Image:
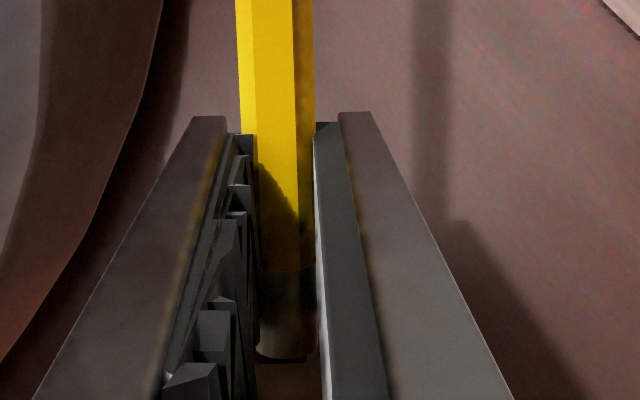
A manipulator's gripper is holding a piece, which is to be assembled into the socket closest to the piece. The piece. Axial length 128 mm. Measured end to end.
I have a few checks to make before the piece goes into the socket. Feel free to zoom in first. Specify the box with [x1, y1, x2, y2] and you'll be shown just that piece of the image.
[100, 80, 420, 400]
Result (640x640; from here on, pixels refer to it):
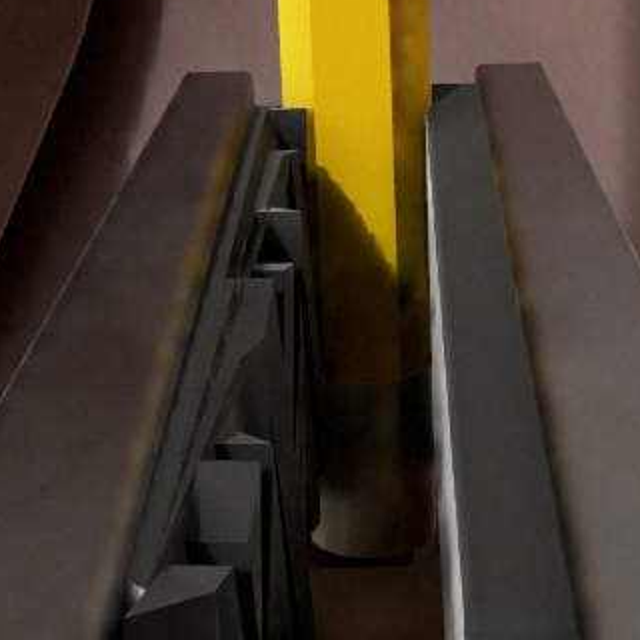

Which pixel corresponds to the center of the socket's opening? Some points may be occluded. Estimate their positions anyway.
[367, 533]

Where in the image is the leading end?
[373, 531]

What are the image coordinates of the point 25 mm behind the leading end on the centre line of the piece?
[357, 96]

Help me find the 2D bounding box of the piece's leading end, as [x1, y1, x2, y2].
[311, 506, 435, 557]

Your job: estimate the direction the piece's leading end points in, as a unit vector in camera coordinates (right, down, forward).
[0.03, 0.98, 0.21]

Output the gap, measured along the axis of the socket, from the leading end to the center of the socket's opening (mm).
2.0 mm

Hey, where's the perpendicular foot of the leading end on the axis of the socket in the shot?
[366, 502]

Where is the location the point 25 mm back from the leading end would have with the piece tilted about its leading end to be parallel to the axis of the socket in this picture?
[360, 97]

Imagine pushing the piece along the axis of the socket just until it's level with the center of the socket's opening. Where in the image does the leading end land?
[374, 563]

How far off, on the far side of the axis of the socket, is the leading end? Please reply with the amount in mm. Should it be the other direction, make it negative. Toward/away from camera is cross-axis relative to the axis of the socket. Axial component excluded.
-4.2

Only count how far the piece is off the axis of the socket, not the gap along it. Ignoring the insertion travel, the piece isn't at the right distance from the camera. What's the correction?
Move it farther from the camera.

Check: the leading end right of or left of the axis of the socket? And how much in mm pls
right, 0.4 mm

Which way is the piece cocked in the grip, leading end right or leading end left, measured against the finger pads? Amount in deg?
0°
